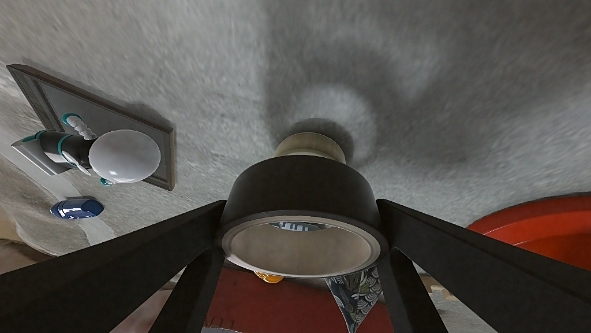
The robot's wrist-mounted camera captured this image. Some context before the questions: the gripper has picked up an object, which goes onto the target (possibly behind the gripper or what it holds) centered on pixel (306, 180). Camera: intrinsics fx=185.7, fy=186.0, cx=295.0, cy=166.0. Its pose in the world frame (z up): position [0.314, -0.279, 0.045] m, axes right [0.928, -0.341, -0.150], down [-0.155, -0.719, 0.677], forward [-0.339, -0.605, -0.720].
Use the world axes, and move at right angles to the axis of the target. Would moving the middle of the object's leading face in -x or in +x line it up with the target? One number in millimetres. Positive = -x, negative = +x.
0.1

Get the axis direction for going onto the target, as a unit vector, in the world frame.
[0.00, 0.00, -1.00]

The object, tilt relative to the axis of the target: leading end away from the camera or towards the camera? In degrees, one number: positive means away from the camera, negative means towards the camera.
-1

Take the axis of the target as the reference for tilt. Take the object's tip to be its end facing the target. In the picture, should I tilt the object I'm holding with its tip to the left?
No

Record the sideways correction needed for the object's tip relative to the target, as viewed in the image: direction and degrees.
Right, 6°

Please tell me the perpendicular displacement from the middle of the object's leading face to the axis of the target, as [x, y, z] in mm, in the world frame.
[-0.1, -1.9, 0.0]

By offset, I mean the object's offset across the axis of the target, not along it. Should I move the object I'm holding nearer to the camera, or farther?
I should move it farther.

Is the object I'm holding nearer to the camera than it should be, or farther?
It's nearer than it should be.

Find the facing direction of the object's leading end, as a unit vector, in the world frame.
[-0.09, 0.07, -0.99]
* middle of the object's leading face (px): (301, 205)
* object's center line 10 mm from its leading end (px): (300, 232)
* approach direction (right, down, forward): [0.15, -0.68, 0.72]
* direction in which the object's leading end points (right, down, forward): [0.05, -0.71, 0.71]
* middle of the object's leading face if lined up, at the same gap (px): (302, 208)
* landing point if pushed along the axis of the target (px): (305, 177)
